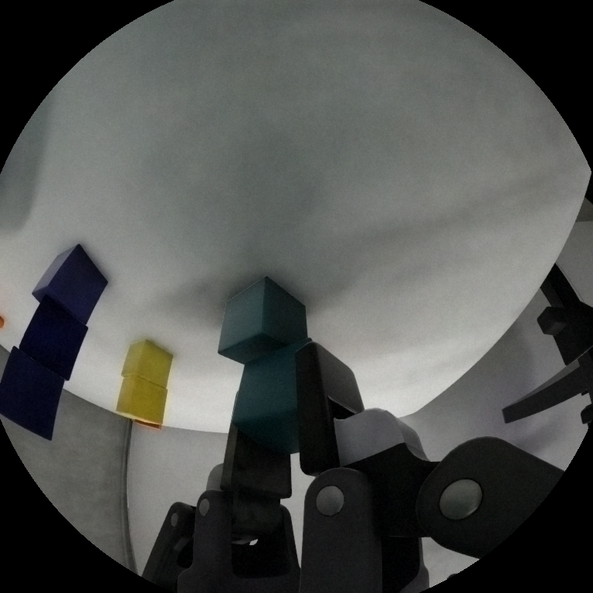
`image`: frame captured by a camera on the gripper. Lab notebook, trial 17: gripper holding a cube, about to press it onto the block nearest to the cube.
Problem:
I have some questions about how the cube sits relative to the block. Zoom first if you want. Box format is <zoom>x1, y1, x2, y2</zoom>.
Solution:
<zoom>240, 280, 520, 560</zoom>
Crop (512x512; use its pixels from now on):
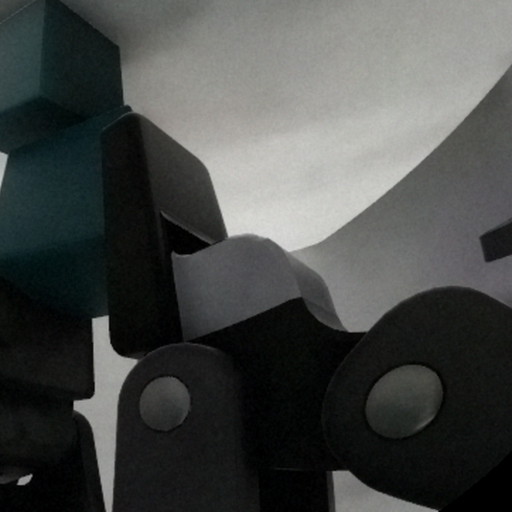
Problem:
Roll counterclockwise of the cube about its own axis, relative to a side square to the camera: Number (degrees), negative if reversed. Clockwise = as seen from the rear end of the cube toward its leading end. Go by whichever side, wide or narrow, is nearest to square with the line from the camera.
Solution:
+28
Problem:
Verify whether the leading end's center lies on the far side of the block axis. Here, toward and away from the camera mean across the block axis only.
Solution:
no
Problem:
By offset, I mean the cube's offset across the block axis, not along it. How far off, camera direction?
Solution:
1.2 mm too close to the camera.
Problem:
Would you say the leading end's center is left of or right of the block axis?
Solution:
right
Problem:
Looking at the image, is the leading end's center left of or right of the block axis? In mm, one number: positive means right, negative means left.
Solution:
+11.1
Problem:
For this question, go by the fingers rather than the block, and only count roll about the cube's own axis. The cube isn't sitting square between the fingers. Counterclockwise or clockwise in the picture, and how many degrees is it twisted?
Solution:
Clockwise, 15°
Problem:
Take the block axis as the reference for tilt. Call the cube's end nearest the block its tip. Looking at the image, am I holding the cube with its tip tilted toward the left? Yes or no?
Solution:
No
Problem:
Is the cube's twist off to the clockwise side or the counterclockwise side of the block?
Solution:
clockwise
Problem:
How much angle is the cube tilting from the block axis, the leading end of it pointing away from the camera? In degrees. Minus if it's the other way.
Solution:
+23
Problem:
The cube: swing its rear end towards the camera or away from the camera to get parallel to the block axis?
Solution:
away
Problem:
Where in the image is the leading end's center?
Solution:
x=97, y=170
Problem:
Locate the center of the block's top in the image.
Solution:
x=42, y=139
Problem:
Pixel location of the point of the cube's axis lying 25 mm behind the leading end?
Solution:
x=97, y=282
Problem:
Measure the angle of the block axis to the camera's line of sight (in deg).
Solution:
65°
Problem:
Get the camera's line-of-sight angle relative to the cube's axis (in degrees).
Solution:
47°
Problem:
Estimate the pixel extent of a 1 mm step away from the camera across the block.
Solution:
2.0
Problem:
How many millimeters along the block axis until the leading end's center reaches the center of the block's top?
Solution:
7.1 mm
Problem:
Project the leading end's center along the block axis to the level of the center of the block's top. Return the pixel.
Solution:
x=96, y=137
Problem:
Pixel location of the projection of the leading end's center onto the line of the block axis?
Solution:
x=41, y=172
